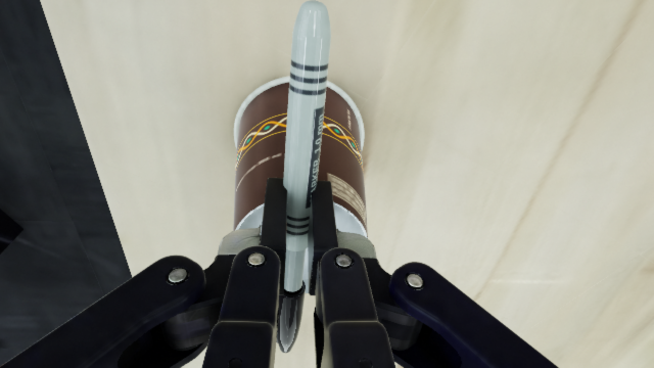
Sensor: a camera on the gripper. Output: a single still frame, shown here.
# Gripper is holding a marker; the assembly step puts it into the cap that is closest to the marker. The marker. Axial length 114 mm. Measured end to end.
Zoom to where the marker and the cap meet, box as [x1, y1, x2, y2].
[240, 210, 350, 320]
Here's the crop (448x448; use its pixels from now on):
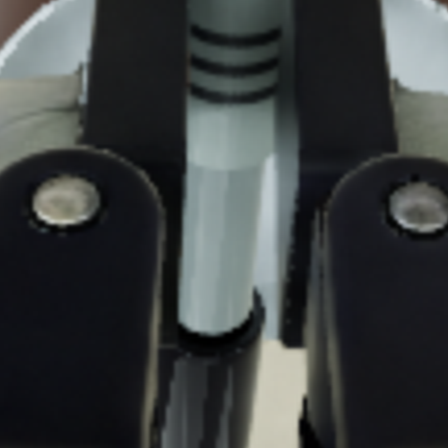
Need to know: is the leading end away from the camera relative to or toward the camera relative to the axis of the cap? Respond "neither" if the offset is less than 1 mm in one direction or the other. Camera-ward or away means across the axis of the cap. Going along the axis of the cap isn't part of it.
toward
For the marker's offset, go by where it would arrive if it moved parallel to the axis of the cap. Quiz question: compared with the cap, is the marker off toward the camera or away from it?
Toward it
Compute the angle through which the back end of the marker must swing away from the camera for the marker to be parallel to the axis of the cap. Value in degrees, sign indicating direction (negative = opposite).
0
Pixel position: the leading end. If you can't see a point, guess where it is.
(211, 300)
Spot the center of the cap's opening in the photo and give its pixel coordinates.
(209, 309)
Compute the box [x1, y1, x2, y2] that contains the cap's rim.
[164, 274, 254, 346]
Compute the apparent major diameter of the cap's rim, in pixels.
91
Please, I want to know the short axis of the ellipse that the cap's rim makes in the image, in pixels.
73
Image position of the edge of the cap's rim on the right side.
(255, 313)
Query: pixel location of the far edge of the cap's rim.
(213, 273)
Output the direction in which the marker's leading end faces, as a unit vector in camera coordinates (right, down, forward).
[-0.11, 0.82, 0.56]
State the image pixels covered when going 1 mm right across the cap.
8.9
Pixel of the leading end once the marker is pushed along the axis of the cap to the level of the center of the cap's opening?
(209, 323)
